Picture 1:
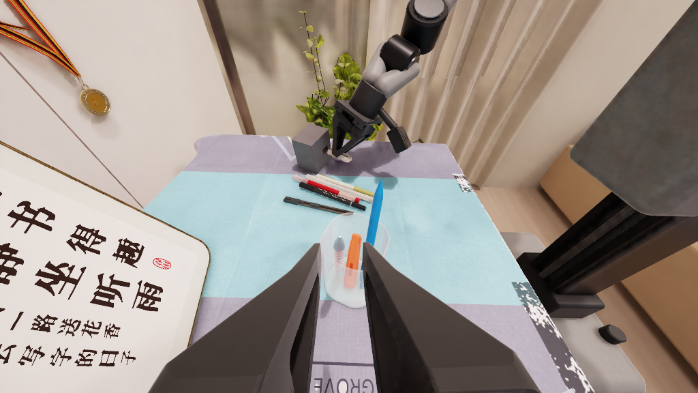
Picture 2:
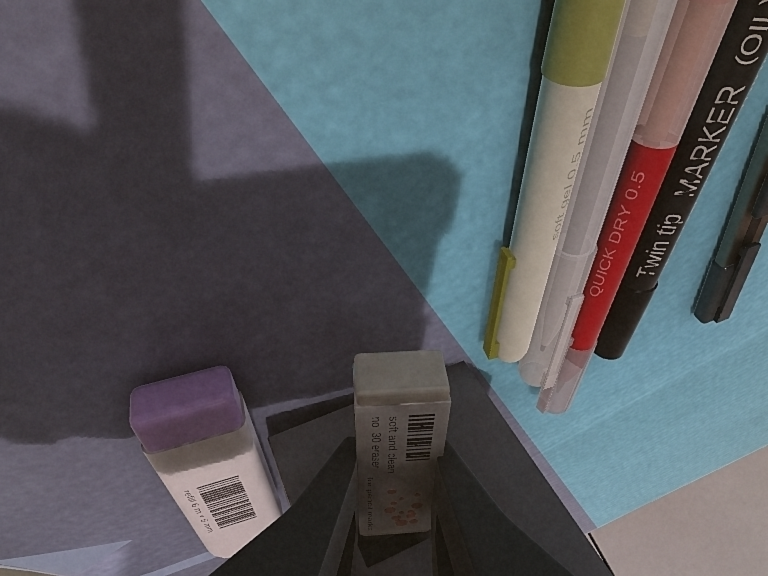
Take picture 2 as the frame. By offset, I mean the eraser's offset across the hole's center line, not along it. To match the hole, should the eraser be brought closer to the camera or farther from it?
Farther
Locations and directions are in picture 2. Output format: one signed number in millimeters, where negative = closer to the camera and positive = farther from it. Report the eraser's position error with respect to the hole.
-1.6
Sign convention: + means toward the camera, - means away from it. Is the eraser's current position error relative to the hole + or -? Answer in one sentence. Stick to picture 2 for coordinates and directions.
The error is +.
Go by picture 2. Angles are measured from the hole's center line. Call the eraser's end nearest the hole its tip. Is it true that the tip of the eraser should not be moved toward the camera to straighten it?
Yes
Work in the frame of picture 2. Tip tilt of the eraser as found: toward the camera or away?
As found, the tip is tilted 5° toward the camera.
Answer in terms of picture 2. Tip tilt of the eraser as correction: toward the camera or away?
As correction, the tip should be tilted 5° away from the camera.
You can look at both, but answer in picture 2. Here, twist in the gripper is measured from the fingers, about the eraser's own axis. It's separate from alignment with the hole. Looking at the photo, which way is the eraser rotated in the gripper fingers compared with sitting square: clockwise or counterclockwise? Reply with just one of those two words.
counterclockwise
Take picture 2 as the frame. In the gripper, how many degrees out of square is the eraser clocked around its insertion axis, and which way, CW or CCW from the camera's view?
6° CCW
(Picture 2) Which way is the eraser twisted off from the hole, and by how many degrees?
Clockwise, 20°
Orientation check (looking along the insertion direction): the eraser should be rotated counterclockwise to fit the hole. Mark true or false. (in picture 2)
True
